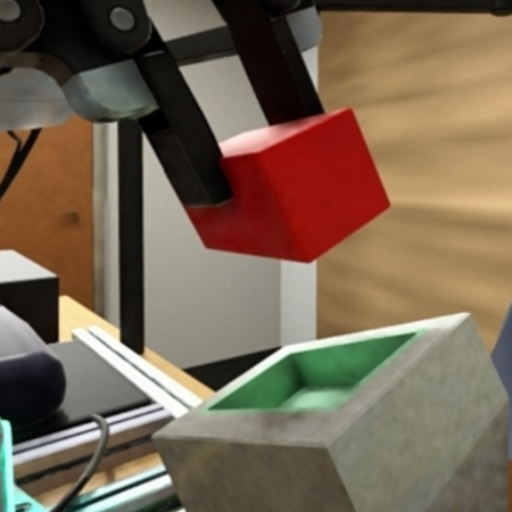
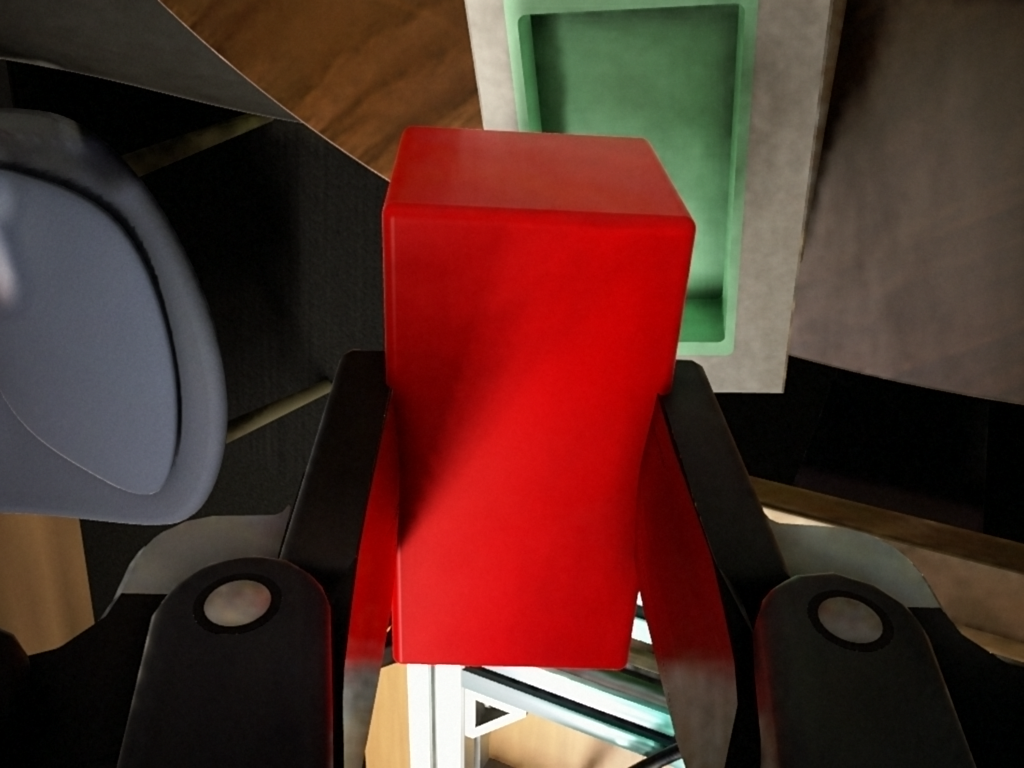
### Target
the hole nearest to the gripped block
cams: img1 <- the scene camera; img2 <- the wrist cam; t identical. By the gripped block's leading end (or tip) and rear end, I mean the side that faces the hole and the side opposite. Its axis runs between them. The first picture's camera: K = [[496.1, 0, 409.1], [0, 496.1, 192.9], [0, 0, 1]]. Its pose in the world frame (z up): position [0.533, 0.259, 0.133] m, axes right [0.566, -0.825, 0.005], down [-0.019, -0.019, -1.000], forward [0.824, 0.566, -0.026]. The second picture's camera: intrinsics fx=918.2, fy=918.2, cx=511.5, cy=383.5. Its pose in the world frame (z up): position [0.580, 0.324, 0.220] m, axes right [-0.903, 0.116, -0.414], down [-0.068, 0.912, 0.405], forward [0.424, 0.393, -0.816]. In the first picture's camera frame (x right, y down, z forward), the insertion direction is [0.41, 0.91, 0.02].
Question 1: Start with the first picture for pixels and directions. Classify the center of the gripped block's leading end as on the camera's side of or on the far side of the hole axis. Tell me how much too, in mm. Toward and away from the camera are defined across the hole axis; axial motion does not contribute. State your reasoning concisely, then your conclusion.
The first picture: leading end at (291, 230), hole at (305, 373)
The second picture: leading end at (515, 351), hole at (633, 199)
Let g be the gap along the axis, d the offset away from the first picture's camera, and s the offset to the right in the first picture
s ≈ 12.6 mm
In the first picture it looks 37.3 mm out along the axis: 0.97 g + 0.24 d - 0.01 s = 37.3
In the second picture it looks 20.5 mm out along the axis: 0.55 g + 0.73 d - 0.4 s = 20.5
Solving: g = 36.8 mm, d = 7.3 mm
=> Far side, 7.3 mm
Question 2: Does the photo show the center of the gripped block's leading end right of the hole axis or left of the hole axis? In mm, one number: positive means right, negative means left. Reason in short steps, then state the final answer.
Leading end at (291, 230), hole at (305, 373)
Gap along the axis ≈ 36.7 mm
Pushed straight in, it lands at (344, 345)
Its miss has a component of 46.9 px right
Scale that way ≈ 3.72 px/mm
Offset = 46.9 / 3.72 = 12.6 mm
=> +12.6
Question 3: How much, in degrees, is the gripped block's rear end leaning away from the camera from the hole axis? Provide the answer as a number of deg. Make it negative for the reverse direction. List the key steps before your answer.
If it were straight, the gripped block would be seen about 91° from end-on
It's seen about 74° from end-on
Its rear end leans 91 - 74 = 17° towards the camera, so its leading end points away from the camera
=> -17
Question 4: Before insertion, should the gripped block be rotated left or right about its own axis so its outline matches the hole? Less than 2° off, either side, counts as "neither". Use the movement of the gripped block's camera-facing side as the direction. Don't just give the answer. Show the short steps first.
Across its leading end, its midline runs from (249, 257) to (329, 207)
Matched to the hole, that would run from (253, 257) to (324, 207)
So it's rolled about 9° left
=> Right
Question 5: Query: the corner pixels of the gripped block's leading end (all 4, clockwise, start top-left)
(205, 250), (280, 207), (394, 206), (309, 266)
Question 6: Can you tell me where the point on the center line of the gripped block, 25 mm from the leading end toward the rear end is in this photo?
(254, 151)
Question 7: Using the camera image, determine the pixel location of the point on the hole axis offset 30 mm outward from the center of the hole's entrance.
(259, 272)
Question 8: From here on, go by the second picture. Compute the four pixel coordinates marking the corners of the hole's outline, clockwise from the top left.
(516, 15), (745, 1), (724, 342), (553, 342)
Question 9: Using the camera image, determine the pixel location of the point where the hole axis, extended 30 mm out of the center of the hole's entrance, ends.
(626, 321)
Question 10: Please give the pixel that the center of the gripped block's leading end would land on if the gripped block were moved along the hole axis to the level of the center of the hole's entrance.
(543, 198)
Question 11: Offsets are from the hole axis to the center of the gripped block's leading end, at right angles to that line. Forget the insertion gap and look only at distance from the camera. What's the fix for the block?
Move it toward the camera.
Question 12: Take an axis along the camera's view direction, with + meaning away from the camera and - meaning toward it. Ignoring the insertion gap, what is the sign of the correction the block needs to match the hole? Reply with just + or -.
-
